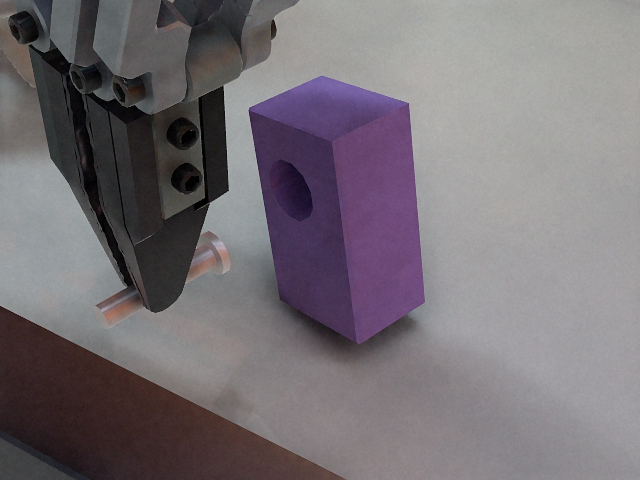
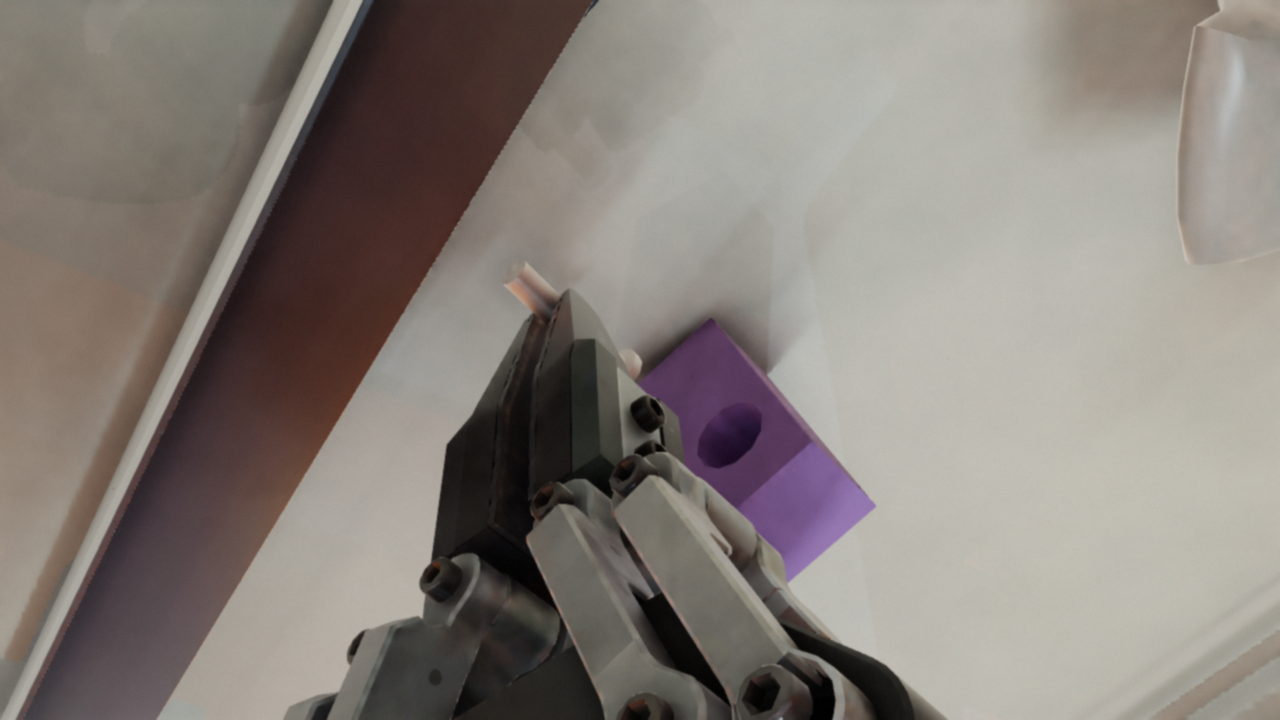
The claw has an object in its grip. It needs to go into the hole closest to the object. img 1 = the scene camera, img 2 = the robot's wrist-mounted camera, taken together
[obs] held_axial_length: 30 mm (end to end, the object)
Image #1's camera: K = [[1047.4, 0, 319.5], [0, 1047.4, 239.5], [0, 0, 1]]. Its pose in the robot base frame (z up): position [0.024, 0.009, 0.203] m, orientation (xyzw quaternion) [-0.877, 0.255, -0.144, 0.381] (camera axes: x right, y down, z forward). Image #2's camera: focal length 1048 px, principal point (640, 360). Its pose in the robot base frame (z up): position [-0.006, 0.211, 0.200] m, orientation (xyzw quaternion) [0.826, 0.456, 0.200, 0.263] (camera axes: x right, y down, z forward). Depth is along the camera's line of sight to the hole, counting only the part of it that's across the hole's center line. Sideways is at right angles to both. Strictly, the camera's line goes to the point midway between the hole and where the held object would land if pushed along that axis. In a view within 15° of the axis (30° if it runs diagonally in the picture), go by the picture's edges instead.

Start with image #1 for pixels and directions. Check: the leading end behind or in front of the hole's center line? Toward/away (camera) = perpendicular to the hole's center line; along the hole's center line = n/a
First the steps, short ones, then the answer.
Image #1: leading end at (216, 251), hole at (290, 190)
Image #2: leading end at (621, 376), hole at (729, 434)
Let g be the gap along the axis, d the offset away from image #1's camera, and s the offset downward in image #1
s ≈ 4.5 mm
In image #1 it looks 20.5 mm out along the axis: 0.85 g + 0.52 d - 0.01 s = 20.5
In image #2 it looks 6.0 mm across the axis (down is positive): -0.9 d + 0.44 s = 6.0
Solving: g = 26.9 mm, d = -4.5 mm
Answer: In front
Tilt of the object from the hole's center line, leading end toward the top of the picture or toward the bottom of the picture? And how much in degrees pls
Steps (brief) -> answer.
Leading end at (216, 251)
30 mm back along its center line: (100, 317)
If it were straight, that would be at (100, 312)
The difference has a component of 4.8 px toward the bottom of the picture
At about 4.88 px/mm, that's 4.8 / 4.88 = 1.0 mm
Its back end leans asin(1.0 / 30) = 2° that way, so its leading end points toward the top of the picture
Answer: 2° up
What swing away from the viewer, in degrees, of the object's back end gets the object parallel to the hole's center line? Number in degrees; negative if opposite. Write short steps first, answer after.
Leading end at (216, 251)
30 mm back along its center line: (100, 317)
If it were straight, that would be at (100, 312)
The difference has a component of 1.8 px away from the viewer
At about 1.65 px/mm, that's 1.8 / 1.65 = 1.1 mm
Its back end leans asin(1.1 / 30) = 2° that way, so its leading end points toward the viewer
Answer: -2
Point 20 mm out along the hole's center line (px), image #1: (223, 225)
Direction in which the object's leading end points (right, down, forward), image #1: [0.75, -0.45, 0.49]
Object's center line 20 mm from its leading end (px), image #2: (551, 308)
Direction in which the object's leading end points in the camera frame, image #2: [0.62, 0.61, 0.49]
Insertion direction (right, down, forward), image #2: [0.62, 0.58, 0.53]
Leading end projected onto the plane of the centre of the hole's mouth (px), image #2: (704, 452)
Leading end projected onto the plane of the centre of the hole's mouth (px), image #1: (308, 203)
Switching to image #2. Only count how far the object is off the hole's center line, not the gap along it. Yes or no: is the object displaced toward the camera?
No
